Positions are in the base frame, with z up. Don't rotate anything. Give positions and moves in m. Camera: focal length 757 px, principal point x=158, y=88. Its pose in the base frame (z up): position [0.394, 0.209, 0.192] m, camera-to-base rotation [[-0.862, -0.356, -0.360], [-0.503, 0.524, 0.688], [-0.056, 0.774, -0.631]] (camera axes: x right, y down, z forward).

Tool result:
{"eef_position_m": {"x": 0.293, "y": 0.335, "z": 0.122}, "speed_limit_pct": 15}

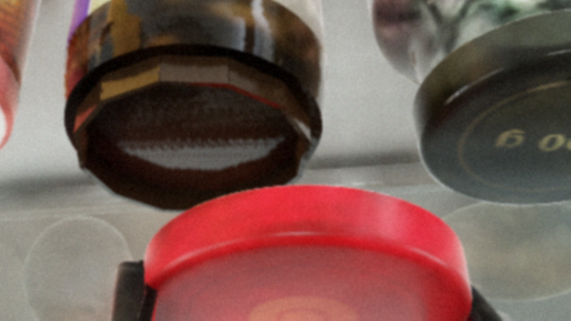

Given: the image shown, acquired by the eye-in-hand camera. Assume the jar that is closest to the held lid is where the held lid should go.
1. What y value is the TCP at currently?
0.335

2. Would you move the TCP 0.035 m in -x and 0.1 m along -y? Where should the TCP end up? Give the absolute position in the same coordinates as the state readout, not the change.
{"x": 0.258, "y": 0.235, "z": 0.122}

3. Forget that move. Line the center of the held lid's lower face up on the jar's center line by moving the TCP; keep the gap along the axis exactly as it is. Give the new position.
{"x": 0.309, "y": 0.354, "z": 0.122}
